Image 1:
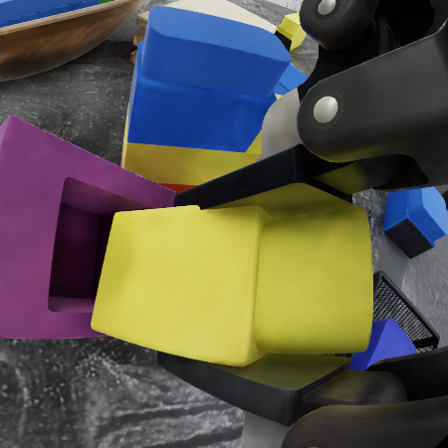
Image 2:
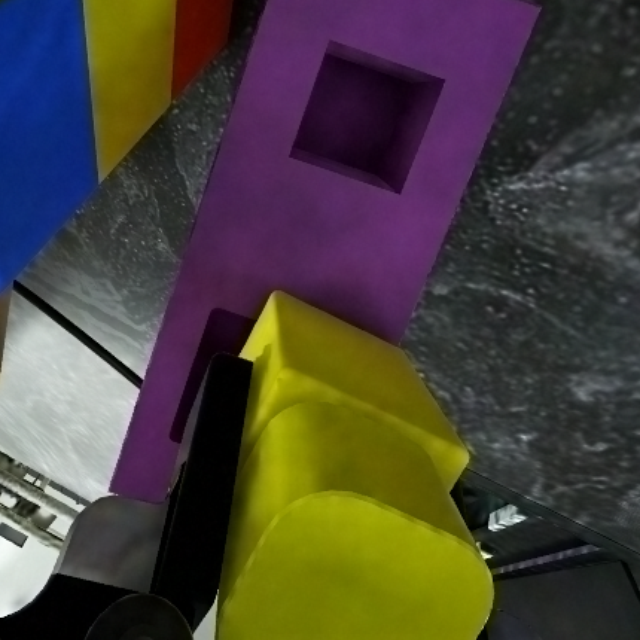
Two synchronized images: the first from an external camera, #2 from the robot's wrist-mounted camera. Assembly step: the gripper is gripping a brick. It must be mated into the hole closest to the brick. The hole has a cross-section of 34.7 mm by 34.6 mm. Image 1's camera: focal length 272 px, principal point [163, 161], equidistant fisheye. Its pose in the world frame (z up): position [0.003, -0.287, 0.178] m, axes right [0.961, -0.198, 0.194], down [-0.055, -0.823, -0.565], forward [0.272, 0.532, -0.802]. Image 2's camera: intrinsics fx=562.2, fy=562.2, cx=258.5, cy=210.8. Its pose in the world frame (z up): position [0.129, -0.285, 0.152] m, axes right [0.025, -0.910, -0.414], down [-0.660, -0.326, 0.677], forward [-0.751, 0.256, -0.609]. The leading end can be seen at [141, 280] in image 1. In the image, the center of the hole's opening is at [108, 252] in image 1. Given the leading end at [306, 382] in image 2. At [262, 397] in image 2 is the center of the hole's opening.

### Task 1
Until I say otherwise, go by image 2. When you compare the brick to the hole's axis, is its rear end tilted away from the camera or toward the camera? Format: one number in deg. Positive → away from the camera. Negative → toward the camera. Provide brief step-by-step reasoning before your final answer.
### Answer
If it were straight, the brick would be seen about 29° from end-on
It's seen about 27° from end-on
Its rear end leans 29 - 27 = 2° toward the camera, so its leading end points away from the camera
Answer: -2
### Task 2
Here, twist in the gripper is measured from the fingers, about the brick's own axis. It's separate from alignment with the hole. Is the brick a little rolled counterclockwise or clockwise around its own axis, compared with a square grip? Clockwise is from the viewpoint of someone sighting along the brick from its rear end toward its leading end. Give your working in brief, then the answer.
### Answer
Across its leading end, its midline runs from [240, 351] to [371, 412]
Square in the fingers, that would run from [237, 358] to [374, 406]
So it's rolled about 6° clockwise
Answer: Clockwise
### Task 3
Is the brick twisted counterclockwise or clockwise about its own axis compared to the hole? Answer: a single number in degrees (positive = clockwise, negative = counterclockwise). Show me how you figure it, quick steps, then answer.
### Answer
Across its leading end, its midline runs from [240, 351] to [371, 412]
Matched to the hole, that would run from [236, 360] to [375, 404]
So it's rolled about 8° clockwise
Answer: +8
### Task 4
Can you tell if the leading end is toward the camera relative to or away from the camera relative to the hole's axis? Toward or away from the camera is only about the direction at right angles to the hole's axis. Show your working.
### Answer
Image 2: leading end at [306, 382], hole at [262, 397]
Image 1: leading end at [141, 280], hole at [108, 252]
Let g be the gap along the axis, d the offset away from image 2's camera, and s the offset to the right in image 2
s ≈ 9.9 mm
In image 2 it looks -3.6 mm out along the axis: 0.5 g + 0.86 d - 0.06 s = -3.6
In image 1 it looks 9.5 mm out along the axis: 0.64 g - 0.74 d + 0.19 s = 9.5
Solving: g = 4.7 mm, d = -6.2 mm
Answer: Toward
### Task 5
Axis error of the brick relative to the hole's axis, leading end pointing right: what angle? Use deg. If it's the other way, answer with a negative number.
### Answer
-2
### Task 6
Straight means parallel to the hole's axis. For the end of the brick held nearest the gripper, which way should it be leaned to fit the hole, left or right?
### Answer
left
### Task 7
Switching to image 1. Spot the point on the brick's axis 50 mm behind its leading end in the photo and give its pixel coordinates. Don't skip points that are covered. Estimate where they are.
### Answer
[329, 284]
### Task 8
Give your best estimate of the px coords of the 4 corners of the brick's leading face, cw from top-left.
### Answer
[114, 210], [178, 243], [163, 333], [88, 329]
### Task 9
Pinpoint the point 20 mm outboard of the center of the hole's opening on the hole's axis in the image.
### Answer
[164, 252]
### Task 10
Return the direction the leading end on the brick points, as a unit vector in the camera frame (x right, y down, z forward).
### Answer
[-0.81, 0.18, 0.56]
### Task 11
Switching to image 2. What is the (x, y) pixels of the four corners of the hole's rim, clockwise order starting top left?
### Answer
[212, 305], [361, 354], [308, 484], [167, 439]
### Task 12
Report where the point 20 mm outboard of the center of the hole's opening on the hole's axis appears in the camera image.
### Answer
[259, 453]
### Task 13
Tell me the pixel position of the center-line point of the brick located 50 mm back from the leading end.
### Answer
[343, 564]
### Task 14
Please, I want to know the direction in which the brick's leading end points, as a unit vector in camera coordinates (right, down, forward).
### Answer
[-0.01, -0.16, 0.99]
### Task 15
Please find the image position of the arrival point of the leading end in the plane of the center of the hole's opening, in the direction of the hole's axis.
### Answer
[305, 371]
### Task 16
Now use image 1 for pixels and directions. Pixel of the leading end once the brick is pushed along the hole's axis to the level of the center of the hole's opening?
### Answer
[129, 279]
